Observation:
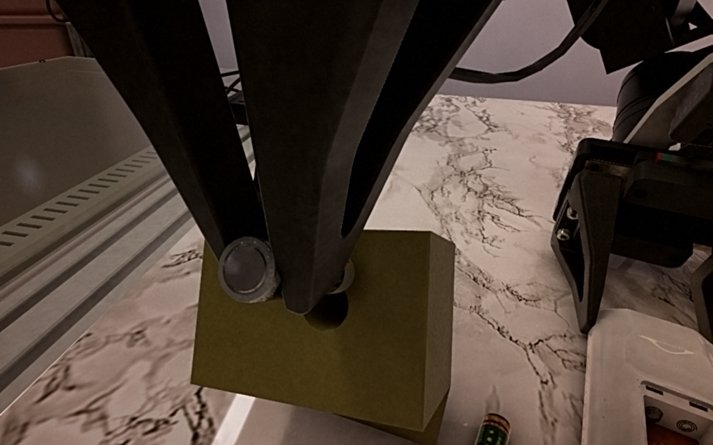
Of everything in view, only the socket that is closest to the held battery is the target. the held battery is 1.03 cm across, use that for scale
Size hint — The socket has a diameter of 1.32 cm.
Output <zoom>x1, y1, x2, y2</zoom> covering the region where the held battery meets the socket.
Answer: <zoom>240, 180, 420, 360</zoom>
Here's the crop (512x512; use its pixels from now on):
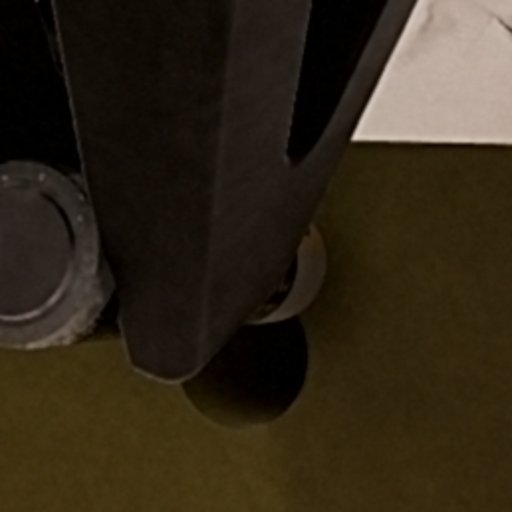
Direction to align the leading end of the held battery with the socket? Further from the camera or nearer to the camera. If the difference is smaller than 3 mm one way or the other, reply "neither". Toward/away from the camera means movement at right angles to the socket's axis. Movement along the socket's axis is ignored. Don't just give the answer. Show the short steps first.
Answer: Leading end at [274, 262], socket at [240, 354]
Gap along the axis ≈ 2.4 mm
Pushed straight in, it lands at [285, 262]
Its miss has a component of 50.8 px nearer to the camera
Scale that way ≈ 10.12 px/mm
Offset = 50.8 / 10.12 = 5.0 mm
=> further
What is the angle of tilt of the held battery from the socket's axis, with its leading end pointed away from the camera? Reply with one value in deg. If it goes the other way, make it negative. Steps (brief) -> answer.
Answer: If it were straight, the held battery would be seen about 24° from end-on
It's seen about 19° from end-on
Its back end leans 24 - 19 = 5° nearer to the camera, so its leading end points further from the camera
=> 5
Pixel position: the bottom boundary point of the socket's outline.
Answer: [244, 429]
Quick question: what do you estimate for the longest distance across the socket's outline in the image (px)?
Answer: 149
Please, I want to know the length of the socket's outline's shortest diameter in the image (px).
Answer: 132
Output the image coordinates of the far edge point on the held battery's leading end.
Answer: [220, 266]
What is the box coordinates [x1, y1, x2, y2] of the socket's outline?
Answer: [175, 280, 307, 429]
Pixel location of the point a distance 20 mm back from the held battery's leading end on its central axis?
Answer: [182, 258]
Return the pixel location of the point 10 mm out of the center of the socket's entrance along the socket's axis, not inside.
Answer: [187, 362]
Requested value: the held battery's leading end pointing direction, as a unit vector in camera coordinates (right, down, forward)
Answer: [0.28, 0.13, 0.95]
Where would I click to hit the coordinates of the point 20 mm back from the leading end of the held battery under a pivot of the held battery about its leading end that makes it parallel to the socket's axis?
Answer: [161, 260]
